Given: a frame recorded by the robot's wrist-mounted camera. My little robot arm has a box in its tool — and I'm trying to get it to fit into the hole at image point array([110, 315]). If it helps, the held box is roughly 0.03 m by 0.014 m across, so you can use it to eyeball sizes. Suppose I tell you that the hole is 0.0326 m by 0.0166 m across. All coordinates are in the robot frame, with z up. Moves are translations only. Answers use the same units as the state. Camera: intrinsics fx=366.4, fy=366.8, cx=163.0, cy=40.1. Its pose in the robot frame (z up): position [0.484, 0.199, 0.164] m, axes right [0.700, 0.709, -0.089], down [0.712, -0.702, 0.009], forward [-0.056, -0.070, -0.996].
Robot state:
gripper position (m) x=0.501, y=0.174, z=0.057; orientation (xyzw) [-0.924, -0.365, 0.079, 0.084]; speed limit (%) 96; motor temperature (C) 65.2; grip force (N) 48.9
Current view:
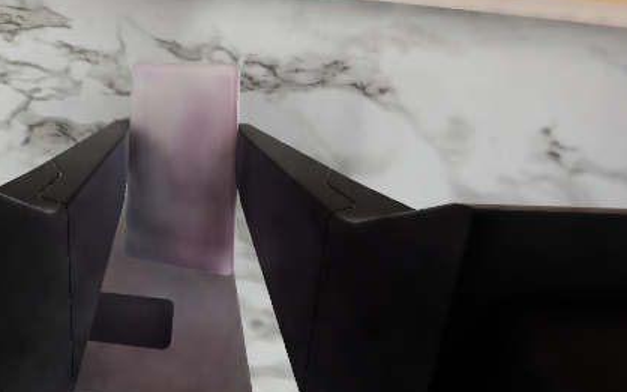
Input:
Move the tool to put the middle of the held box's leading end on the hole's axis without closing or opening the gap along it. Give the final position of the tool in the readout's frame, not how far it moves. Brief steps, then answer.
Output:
Now at x=0.501, y=0.174, z=0.057
Move by x=-0.013, y=-0.012, z=0.009
x: 0.501 - 0.013 = 0.488
y: 0.174 - 0.012 = 0.162
z: 0.057 + 0.009 = 0.066
Final answer: x=0.488, y=0.162, z=0.066
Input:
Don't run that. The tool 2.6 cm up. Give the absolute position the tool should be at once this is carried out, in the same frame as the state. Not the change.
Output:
x=0.501, y=0.174, z=0.083
